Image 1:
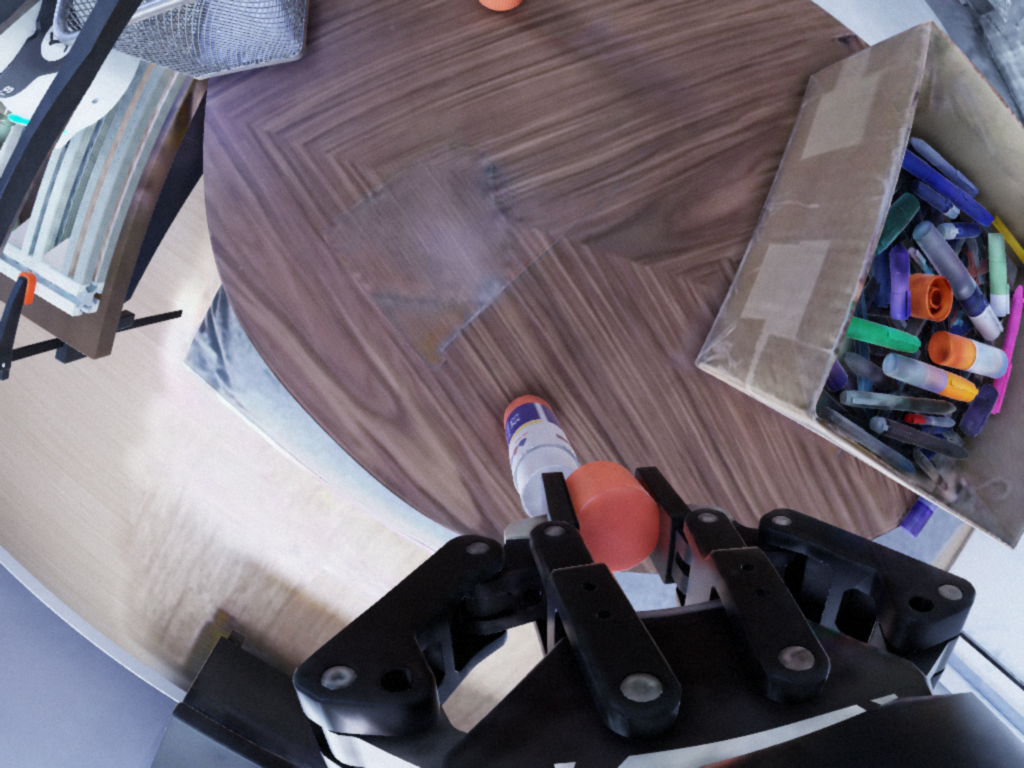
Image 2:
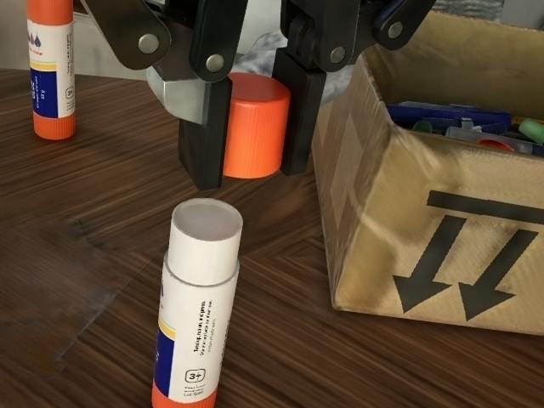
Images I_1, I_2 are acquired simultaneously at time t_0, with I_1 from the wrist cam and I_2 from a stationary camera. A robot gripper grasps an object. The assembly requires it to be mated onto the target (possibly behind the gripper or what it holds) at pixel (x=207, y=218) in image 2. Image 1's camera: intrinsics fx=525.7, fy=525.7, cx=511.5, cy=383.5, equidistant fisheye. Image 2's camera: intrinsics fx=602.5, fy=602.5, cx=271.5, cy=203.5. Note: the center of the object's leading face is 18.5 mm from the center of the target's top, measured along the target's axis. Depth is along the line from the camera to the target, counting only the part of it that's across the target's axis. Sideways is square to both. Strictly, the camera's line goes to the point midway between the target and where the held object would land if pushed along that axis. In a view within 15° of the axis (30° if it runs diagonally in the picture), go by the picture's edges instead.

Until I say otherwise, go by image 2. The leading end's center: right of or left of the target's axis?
right
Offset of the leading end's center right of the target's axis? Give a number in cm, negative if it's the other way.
0.80
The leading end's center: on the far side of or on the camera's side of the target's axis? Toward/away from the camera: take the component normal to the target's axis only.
far side
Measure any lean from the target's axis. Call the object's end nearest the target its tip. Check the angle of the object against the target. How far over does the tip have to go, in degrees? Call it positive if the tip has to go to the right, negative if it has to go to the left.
-2.6°
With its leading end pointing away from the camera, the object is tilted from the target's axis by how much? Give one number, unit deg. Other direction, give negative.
-3.7
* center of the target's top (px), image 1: (554, 495)
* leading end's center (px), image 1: (599, 500)
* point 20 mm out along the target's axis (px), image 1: (562, 521)
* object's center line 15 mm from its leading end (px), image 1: (609, 517)
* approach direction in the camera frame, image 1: [-0.06, -0.21, 0.97]
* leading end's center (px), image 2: (240, 158)
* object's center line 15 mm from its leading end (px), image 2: (245, 117)
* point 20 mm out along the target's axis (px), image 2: (214, 168)
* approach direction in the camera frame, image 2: [-0.17, 0.81, 0.57]
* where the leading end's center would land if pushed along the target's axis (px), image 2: (233, 203)
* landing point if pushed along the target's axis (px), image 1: (588, 478)
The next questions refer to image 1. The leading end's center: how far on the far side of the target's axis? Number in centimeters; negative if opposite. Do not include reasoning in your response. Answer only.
-0.11
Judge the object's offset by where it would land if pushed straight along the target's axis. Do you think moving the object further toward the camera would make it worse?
Yes
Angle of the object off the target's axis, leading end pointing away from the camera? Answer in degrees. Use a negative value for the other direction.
4.4
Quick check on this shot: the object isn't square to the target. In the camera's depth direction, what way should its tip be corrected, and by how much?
Toward the camera, 4.4°
